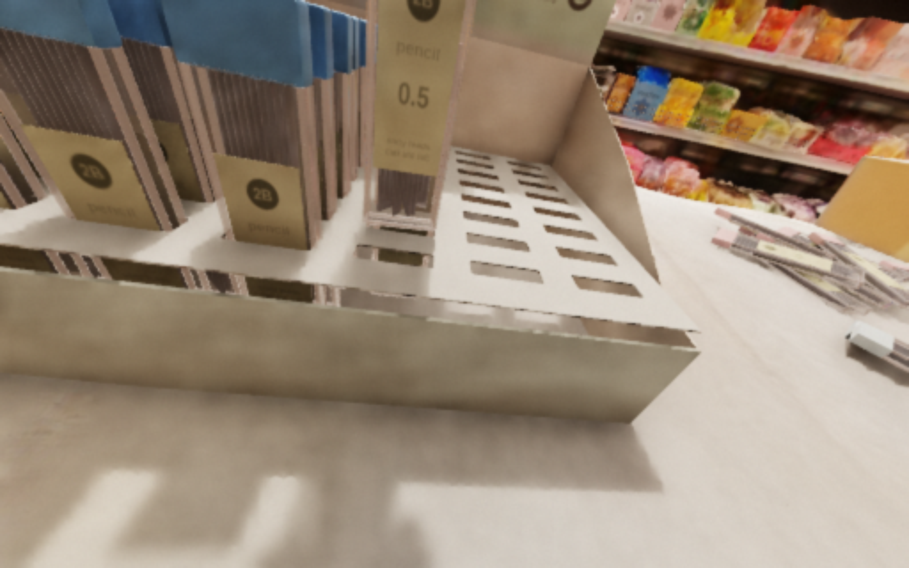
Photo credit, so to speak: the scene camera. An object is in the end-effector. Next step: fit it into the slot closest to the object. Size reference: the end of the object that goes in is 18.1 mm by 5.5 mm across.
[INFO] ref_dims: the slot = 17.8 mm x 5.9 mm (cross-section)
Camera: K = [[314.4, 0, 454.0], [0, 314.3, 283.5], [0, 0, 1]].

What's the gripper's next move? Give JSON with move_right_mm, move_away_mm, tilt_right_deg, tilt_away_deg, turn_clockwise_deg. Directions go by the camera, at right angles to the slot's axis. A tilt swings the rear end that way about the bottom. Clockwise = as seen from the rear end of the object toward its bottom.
{"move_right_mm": 0.4, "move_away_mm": 0.2, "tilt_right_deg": 0, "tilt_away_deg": 2, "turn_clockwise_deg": 5}
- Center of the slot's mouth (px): (401,227)
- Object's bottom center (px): (400,223)
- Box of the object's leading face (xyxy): [362, 214, 435, 232]
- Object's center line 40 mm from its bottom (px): (419,25)
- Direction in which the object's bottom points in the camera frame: [-0.20, 0.77, 0.61]
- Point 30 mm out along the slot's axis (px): (414,95)
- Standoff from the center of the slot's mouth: 1.1 mm
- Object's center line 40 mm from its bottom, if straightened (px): (419,25)
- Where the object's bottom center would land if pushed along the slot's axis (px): (399,227)
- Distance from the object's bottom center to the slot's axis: 0.5 mm
